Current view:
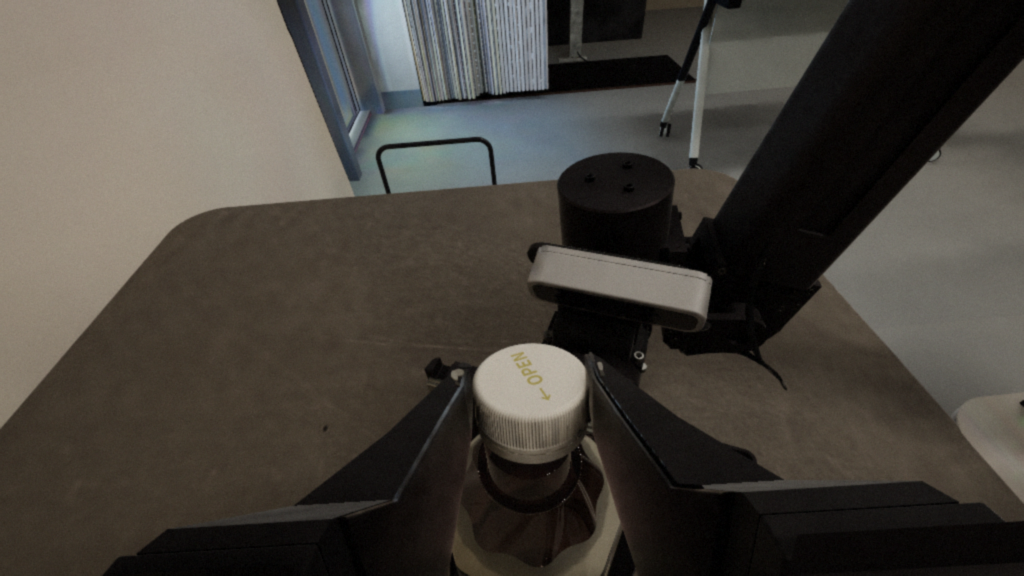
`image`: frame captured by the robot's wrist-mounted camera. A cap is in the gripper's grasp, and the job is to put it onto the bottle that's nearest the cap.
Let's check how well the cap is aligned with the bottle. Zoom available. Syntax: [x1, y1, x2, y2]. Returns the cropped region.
[450, 360, 620, 530]
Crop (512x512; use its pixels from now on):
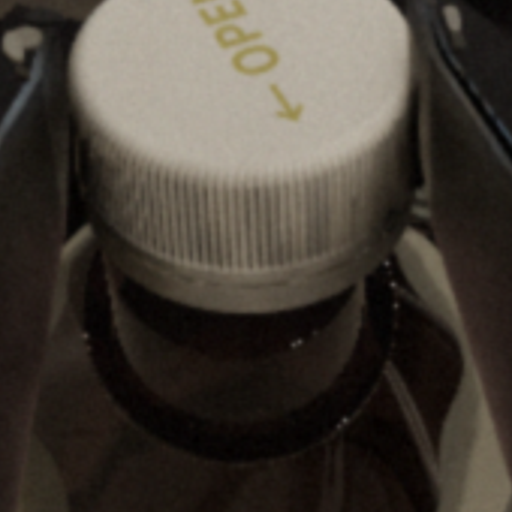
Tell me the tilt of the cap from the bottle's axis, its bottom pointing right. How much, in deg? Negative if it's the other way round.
0
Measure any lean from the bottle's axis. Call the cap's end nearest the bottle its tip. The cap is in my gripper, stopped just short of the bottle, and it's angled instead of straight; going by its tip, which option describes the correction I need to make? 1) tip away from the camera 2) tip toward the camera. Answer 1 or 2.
1
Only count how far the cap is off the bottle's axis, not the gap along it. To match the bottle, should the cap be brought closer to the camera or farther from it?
Closer
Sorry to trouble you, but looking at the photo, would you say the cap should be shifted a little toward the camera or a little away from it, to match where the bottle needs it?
toward
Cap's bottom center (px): (248, 177)
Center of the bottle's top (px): (233, 227)
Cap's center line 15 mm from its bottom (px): (241, 48)
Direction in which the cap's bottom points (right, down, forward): [0.06, 0.87, 0.48]
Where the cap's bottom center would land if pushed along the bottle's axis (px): (249, 208)
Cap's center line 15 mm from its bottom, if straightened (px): (244, 81)
